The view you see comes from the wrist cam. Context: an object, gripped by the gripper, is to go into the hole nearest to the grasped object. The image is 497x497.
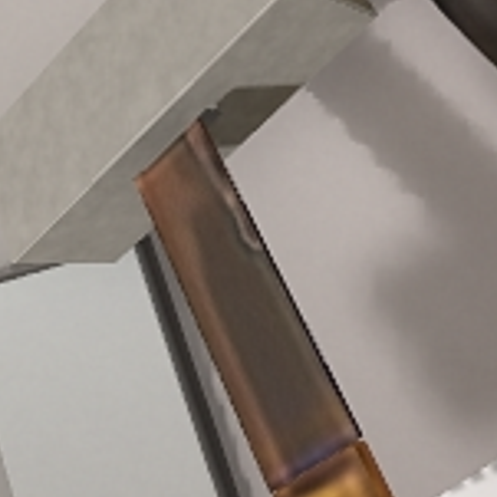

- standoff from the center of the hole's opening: 7 mm
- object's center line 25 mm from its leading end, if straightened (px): (215, 256)
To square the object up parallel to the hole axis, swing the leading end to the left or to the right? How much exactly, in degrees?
1° right
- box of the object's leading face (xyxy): [134, 118, 201, 179]
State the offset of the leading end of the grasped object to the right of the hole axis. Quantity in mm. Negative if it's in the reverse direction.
-2
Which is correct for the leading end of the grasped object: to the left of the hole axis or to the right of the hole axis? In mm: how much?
2 mm left
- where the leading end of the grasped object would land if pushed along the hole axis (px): (155, 123)
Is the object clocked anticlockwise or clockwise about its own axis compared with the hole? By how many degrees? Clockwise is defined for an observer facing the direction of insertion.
5° anticlockwise
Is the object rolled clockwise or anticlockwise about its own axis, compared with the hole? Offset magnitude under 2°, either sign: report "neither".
anticlockwise
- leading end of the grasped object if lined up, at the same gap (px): (188, 172)
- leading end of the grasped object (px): (166, 149)
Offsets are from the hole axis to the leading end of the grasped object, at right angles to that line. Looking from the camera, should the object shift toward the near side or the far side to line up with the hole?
Far side
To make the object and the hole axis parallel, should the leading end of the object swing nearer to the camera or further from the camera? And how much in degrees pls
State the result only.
6° further
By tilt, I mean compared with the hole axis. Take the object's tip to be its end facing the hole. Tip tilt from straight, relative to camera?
6° toward the camera.
